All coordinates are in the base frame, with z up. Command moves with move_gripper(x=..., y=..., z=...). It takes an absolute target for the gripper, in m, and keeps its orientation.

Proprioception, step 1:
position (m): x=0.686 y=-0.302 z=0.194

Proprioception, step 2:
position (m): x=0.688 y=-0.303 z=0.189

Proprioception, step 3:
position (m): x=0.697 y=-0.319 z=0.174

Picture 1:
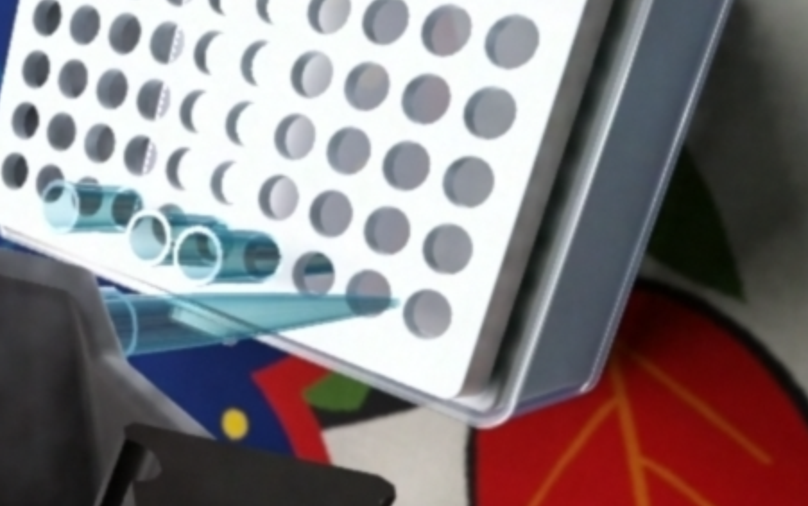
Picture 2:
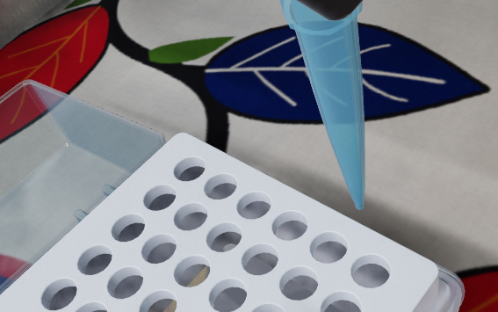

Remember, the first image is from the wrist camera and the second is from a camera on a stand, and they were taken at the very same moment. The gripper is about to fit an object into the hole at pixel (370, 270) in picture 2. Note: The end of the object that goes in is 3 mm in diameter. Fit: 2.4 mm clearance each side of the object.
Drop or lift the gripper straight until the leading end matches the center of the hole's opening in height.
move_gripper(x=0.697, y=-0.319, z=0.157)
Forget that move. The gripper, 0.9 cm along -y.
move_gripper(x=0.697, y=-0.328, z=0.174)
